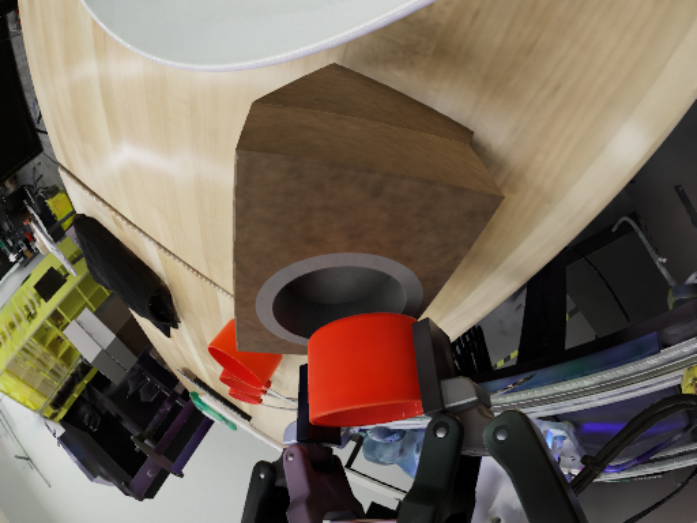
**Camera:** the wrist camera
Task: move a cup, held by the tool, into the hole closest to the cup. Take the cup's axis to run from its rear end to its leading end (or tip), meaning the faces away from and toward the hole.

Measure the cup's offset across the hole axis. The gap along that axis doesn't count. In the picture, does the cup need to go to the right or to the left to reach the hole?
It needs to go to the left.
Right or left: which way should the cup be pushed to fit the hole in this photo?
It should be pushed to the left.
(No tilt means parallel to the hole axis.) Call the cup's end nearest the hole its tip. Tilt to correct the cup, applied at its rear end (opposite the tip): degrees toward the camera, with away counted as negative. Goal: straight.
5°
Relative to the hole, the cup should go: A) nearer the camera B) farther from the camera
A
